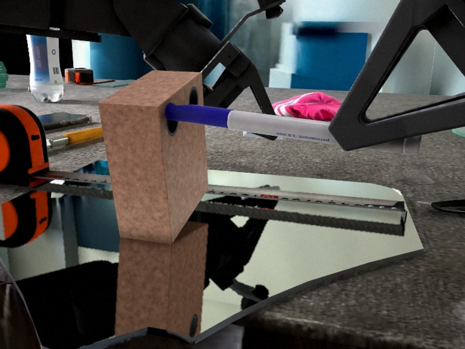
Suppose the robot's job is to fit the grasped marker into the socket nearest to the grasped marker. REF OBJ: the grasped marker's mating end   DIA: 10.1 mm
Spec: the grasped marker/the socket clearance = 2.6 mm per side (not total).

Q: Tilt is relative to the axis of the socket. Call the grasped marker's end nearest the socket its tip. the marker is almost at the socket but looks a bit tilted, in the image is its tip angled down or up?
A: its tip is angled up.
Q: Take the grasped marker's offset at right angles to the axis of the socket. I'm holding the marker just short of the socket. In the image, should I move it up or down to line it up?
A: down
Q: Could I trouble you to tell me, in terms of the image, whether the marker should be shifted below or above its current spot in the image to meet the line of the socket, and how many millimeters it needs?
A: Below, 5.2 mm
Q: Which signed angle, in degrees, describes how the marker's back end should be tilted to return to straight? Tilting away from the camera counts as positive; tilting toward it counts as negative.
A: +8°
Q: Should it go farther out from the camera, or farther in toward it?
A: Farther out from the camera, 7.4 mm.
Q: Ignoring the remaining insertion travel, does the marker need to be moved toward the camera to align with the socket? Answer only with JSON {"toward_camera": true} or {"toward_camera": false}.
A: {"toward_camera": false}
